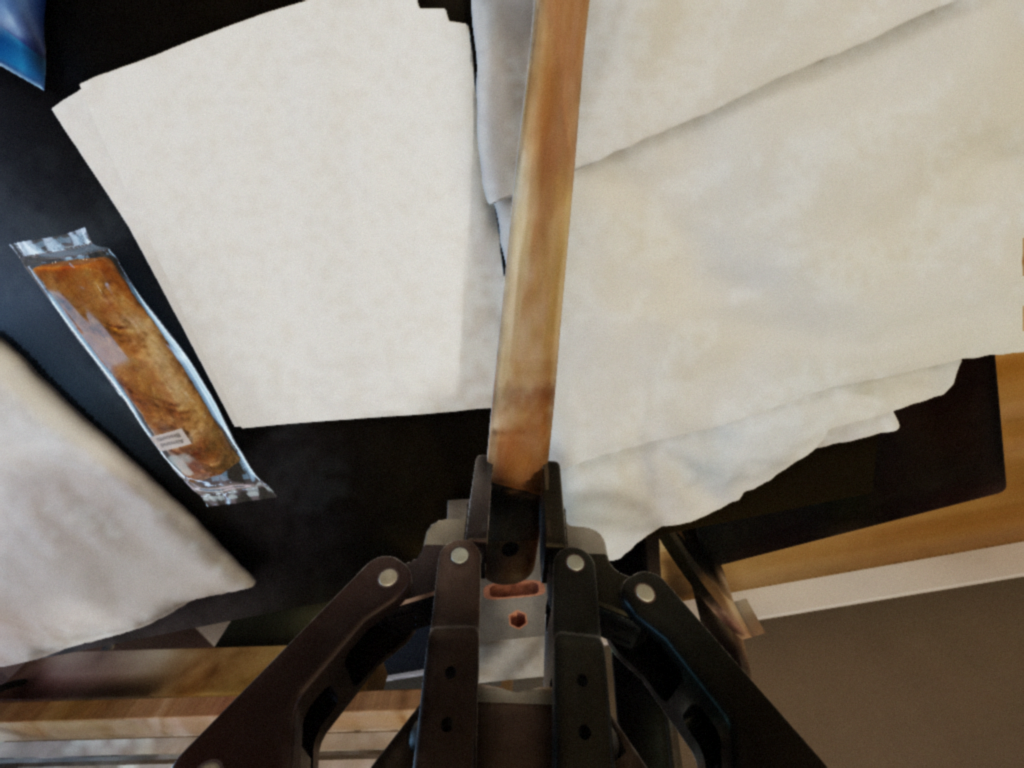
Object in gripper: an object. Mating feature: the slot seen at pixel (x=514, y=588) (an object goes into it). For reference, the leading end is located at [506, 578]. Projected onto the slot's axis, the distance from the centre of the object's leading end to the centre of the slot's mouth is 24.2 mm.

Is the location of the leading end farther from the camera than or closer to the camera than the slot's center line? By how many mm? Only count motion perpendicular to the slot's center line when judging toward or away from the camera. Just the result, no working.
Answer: closer, 13.2 mm
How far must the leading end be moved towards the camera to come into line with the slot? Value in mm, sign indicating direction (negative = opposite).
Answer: -13.2
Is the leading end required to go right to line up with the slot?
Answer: yes
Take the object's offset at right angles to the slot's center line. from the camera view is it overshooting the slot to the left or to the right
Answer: to the left
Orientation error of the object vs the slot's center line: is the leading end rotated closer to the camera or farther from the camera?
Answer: closer
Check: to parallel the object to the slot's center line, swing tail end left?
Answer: yes
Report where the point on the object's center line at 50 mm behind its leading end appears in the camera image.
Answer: [514, 484]
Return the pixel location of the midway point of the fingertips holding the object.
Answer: [516, 477]
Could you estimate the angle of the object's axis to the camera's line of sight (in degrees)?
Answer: 41 deg
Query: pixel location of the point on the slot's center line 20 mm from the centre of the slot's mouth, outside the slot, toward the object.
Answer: [514, 559]
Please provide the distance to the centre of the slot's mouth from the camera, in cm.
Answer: 22.7 cm
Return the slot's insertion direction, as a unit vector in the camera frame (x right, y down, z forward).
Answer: [-0.01, 0.89, 0.45]
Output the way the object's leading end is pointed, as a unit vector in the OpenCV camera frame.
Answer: [-0.07, 0.91, 0.41]
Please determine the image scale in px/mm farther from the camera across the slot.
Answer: 1.8
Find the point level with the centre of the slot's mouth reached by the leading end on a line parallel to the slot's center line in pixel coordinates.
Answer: [506, 614]
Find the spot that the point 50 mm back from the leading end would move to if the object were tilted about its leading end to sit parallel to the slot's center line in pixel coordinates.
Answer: [507, 487]
